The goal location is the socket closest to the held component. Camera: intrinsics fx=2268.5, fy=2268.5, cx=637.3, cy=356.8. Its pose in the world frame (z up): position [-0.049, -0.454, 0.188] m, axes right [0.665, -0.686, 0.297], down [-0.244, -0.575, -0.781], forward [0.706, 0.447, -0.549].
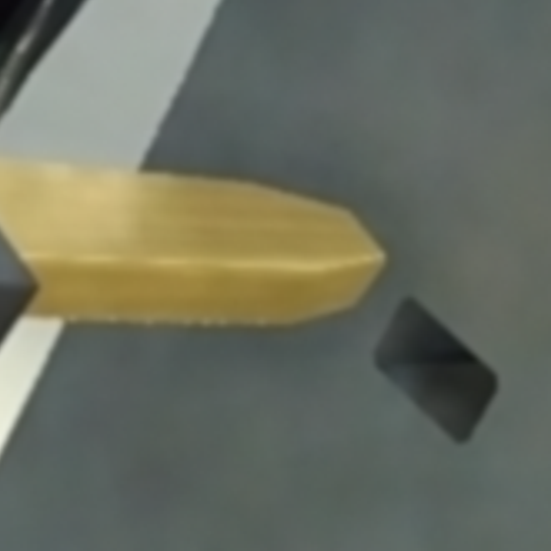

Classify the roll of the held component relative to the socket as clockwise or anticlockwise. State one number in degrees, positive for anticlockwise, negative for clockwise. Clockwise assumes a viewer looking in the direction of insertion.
-8
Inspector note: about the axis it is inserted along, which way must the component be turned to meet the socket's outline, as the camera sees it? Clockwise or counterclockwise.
counterclockwise
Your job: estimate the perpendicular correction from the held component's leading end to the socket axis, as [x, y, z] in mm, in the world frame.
[-1.4, -6.4, -5.0]
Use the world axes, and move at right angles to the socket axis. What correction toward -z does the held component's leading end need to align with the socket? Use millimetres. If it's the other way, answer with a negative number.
5.0
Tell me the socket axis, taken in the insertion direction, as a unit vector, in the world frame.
[0.96, 0.00, -0.28]
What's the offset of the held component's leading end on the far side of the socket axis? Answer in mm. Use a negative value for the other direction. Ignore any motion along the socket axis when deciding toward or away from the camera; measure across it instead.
2.3
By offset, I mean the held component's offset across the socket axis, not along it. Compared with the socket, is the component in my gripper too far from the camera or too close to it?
It's too far from the camera.
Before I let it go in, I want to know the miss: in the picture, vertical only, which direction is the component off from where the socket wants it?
Up
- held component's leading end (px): x=351, y=258
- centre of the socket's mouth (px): x=434, y=369
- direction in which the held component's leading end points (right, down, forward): [0.54, 0.00, 0.84]
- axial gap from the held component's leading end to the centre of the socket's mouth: 6.3 mm
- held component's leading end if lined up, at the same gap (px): x=377, y=372
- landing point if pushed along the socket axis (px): x=409, y=260
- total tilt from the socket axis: 2 degrees
